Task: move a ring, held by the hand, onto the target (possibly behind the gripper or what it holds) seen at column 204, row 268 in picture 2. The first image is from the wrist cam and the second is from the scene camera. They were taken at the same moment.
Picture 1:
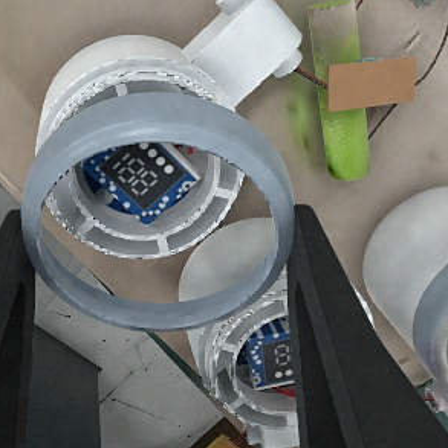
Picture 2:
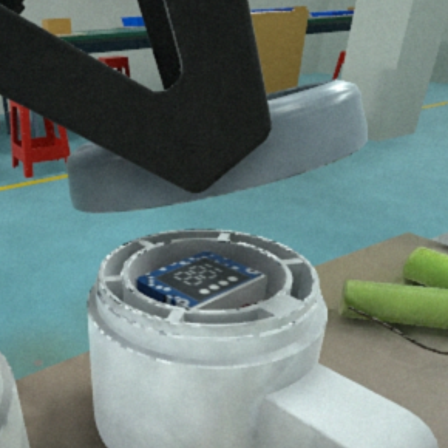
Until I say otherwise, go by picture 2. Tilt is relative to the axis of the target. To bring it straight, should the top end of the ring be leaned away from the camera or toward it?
Lean it 8 degrees toward the camera.
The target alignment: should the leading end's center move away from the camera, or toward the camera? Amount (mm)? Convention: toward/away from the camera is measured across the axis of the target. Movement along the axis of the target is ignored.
away, 0.6 mm
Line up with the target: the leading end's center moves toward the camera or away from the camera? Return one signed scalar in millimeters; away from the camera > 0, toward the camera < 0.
+0.6
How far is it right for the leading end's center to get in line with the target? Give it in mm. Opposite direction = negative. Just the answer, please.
+0.6
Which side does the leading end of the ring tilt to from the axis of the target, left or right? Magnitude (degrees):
right, 13°
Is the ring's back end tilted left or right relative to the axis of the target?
left
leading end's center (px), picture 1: [157, 212]
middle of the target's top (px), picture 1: [145, 173]
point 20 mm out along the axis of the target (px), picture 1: [153, 204]
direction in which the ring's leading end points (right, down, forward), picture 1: [0.05, -0.56, 0.83]
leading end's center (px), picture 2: [208, 171]
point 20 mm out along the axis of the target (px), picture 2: [210, 185]
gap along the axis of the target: 23.1 mm
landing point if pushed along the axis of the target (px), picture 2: [201, 269]
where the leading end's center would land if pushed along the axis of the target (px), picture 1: [147, 175]
